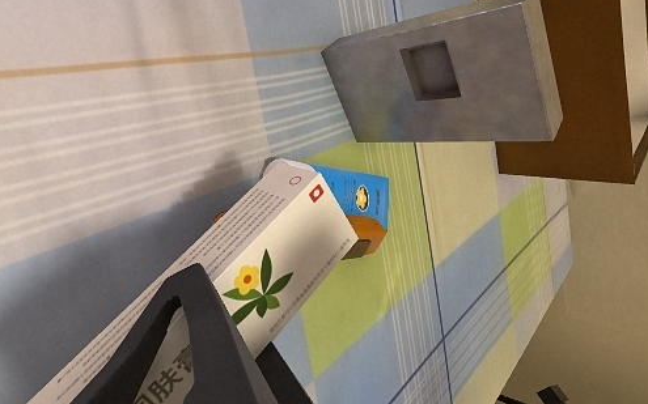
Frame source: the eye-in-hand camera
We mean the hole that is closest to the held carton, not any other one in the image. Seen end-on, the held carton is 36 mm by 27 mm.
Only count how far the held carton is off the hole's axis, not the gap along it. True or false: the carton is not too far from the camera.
True

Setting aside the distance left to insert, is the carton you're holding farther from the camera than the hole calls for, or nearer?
Nearer

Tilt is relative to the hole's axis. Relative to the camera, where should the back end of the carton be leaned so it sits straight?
Toward the camera

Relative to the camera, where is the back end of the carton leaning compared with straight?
Away from the camera

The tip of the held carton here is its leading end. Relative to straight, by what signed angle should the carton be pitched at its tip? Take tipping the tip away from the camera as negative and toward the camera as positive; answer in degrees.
-12°
